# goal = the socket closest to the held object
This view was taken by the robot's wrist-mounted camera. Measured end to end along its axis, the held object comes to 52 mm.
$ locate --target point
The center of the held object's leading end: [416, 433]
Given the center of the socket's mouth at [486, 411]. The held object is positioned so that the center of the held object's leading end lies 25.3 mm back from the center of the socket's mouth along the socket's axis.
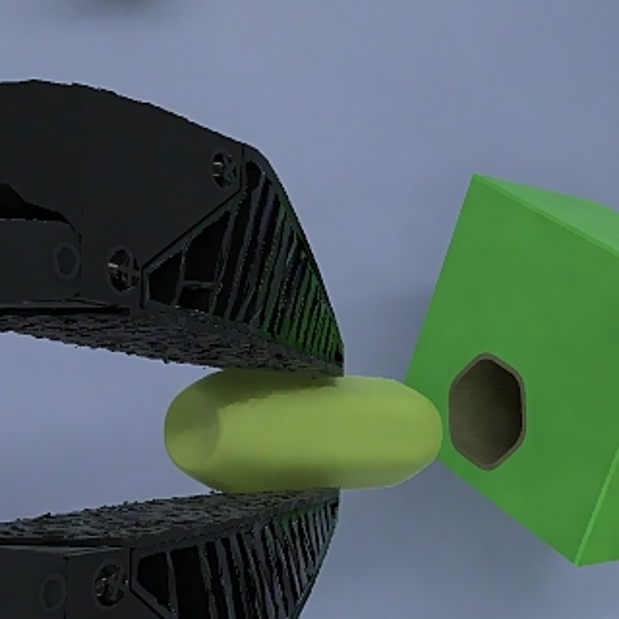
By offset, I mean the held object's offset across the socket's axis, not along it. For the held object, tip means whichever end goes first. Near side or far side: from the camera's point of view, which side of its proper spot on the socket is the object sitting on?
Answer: Near side
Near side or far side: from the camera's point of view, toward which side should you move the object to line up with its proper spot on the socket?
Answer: Far side
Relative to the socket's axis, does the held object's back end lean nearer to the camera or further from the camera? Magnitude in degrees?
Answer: nearer, 10°
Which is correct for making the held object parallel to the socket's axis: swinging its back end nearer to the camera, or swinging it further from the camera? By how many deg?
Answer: further, 10°
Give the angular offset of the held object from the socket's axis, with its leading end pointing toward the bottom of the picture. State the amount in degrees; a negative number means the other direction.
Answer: 1
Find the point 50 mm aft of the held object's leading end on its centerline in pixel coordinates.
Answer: [204, 429]
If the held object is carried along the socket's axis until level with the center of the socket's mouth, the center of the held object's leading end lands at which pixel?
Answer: [510, 431]
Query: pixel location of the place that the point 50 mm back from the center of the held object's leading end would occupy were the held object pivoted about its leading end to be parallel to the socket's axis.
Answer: [168, 437]
